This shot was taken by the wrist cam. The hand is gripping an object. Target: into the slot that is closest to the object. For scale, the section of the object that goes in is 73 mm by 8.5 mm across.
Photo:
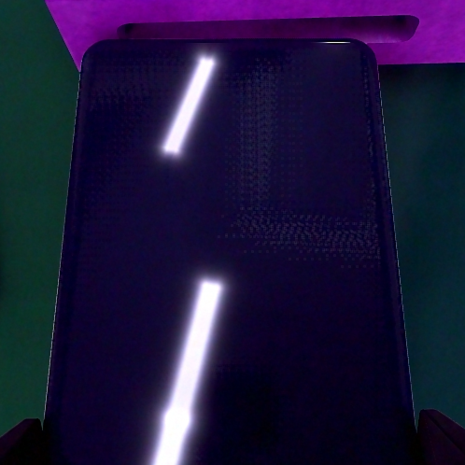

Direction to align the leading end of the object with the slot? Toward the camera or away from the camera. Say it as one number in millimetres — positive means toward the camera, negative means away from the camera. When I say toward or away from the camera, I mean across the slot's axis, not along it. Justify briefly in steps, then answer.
Leading end at [228, 44], slot at [265, 33]
Gap along the axis ≈ 2.8 mm
Pushed straight in, it lands at [228, 35]
Its miss has a component of 0.0 px away from the camera
Scale that way ≈ 2.42 px/mm
Offset = 0.0 / 2.42 = 0.0 mm
Answer: 0.0
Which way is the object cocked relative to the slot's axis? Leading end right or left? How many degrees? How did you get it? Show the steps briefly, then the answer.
Leading end at [228, 44]
50 mm back along its center line: [228, 234]
If it were straight, that would be at [231, 234]
The difference has a component of 3.1 px left
At about 4.49 px/mm, that's 3.1 / 4.49 = 0.7 mm
Its rear end leans asin(0.7 / 50) = 1° that way, so its leading end points right
Answer: Right, 1 degree
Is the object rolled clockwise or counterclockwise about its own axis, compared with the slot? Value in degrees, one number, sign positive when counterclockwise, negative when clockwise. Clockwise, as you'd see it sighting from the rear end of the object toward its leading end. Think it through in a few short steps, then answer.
Across its leading end, its midline runs from [95, 44] to [362, 43]
Matched to the slot, that would run from [96, 46] to [362, 42]
So it's rolled about 1° clockwise
Answer: -1
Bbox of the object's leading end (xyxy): [92, 33, 366, 54]
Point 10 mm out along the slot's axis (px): [267, 67]
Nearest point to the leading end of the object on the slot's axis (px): [266, 42]
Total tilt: 1 degree
